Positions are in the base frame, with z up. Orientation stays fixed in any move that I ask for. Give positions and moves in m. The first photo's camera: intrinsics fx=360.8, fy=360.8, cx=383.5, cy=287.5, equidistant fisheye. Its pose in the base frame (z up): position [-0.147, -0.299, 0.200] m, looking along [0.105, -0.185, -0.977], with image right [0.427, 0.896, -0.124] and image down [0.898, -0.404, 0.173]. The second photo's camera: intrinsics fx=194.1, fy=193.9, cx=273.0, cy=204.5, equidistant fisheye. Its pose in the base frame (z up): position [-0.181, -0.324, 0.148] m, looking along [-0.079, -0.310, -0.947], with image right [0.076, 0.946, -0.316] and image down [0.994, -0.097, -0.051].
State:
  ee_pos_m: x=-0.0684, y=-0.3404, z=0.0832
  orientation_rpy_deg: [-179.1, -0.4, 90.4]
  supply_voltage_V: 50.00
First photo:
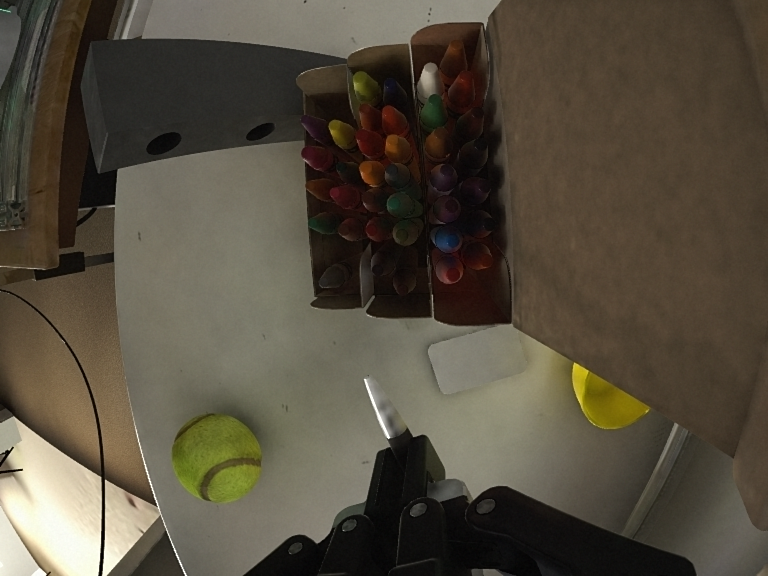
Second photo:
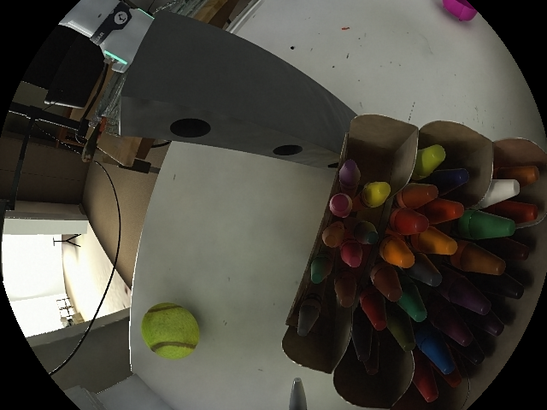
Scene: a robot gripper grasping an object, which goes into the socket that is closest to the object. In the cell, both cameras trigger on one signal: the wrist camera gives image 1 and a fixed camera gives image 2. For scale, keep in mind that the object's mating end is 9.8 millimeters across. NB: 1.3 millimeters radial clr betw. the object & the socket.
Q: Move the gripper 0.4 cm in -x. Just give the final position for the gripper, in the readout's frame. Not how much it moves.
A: x=-0.0724, y=-0.3404, z=0.0832
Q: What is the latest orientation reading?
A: [-179.1, -0.4, 90.4]
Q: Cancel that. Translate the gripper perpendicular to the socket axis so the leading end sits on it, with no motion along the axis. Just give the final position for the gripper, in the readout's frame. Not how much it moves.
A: x=-0.0684, y=-0.3406, z=0.0728
